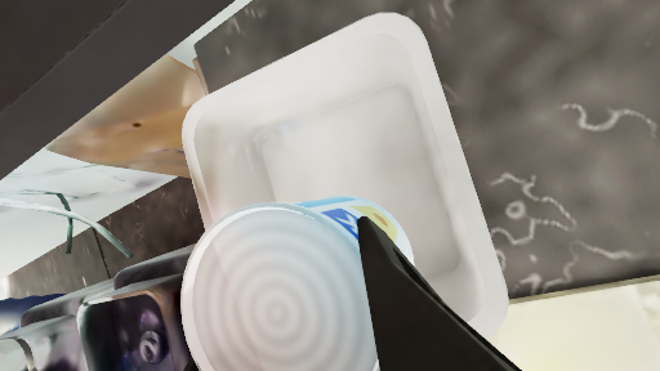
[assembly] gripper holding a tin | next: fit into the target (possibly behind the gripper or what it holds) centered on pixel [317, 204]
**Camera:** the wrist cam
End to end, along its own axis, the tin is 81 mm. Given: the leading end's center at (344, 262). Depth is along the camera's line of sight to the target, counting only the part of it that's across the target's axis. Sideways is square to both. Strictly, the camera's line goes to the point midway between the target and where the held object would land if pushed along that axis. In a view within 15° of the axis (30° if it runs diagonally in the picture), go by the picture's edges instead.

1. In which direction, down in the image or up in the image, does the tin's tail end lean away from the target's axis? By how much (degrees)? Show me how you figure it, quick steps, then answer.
Leading end at (344, 262)
50 mm back along its center line: (309, 289)
If it were straight, that would be at (307, 292)
The difference has a component of 2.3 px up in the image
At about 2.52 px/mm, that's 2.3 / 2.52 = 0.9 mm
Its tail end leans asin(0.9 / 50) = 1° that way, so its leading end points down in the image
Answer: Up, 1°
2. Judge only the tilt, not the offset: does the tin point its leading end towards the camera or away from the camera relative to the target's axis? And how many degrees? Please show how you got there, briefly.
If it were straight, the tin would be seen about 23° from end-on
It's seen about 21° from end-on
Its tail end leans 23 - 21 = 2° towards the camera, so its leading end points away from the camera
Answer: Away, 2°
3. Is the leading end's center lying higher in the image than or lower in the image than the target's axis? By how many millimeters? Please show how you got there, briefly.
Leading end at (344, 262), target at (317, 204)
Gap along the axis ≈ 2.9 mm
Pushed straight in, it lands at (346, 260)
Its miss has a component of 63.2 px down in the image
Scale that way ≈ 1.79 px/mm
Offset = 63.2 / 1.79 = 35.3 mm
Answer: Lower, 35.3 mm
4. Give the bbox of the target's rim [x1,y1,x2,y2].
[186, 18, 497, 357]
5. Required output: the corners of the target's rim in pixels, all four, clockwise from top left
(186, 119), (399, 18), (497, 322), (250, 357)
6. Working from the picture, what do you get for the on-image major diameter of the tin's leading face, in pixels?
139 px
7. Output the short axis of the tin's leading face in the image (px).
126 px
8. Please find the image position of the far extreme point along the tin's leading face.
(289, 286)
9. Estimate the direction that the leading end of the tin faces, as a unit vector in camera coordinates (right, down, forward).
[0.33, 0.00, 0.94]
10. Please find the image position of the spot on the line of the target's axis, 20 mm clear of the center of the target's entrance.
(302, 208)
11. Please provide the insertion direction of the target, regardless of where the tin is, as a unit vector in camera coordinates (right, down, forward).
[0.34, -0.03, 0.94]
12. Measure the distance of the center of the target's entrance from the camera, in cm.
19.2 cm
